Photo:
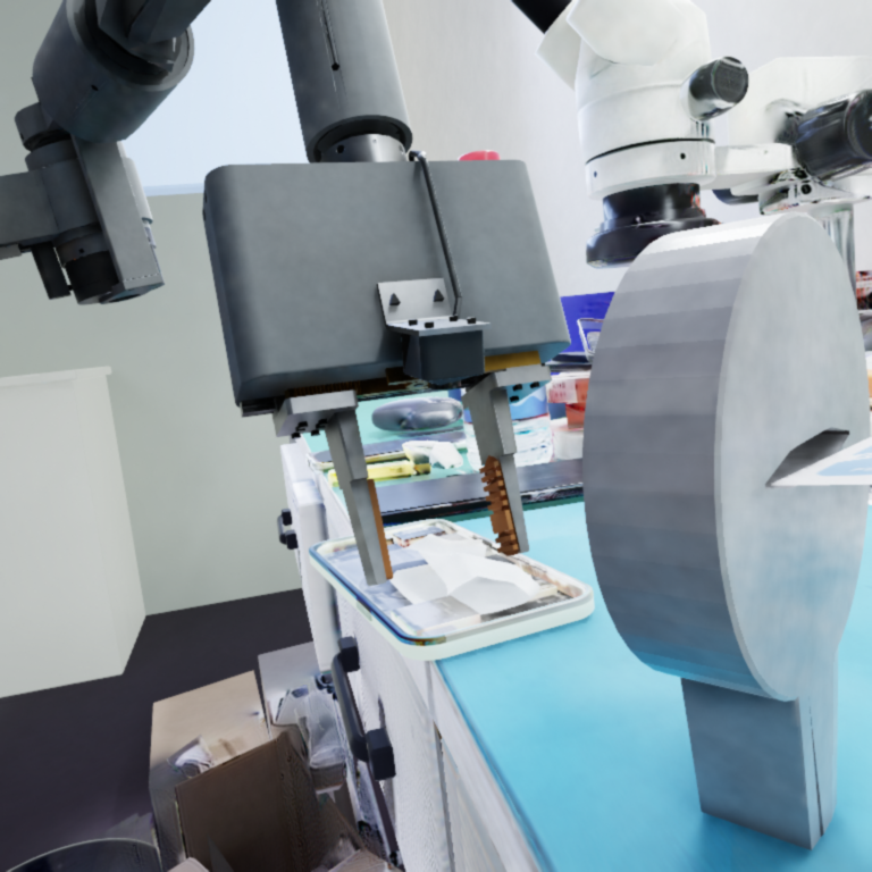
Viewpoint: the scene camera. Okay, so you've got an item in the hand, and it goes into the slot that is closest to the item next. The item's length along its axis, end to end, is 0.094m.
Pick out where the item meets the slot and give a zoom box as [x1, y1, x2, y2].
[602, 340, 872, 610]
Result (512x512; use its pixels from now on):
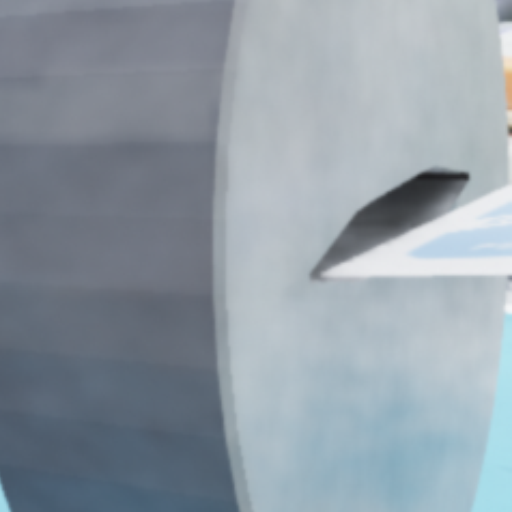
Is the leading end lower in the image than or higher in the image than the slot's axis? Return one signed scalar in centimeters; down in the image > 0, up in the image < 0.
0.0
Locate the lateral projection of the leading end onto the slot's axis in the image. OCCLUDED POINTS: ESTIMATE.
[469, 222]
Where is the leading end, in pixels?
[437, 219]
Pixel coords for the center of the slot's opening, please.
[399, 220]
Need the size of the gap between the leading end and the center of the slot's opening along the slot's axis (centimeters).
0.6
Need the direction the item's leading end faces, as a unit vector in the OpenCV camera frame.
[-0.65, 0.06, 0.76]
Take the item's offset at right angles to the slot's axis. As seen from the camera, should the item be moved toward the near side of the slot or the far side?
far
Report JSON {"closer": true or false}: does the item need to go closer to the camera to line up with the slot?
{"closer": false}
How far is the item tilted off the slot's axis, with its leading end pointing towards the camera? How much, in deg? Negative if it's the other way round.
-8
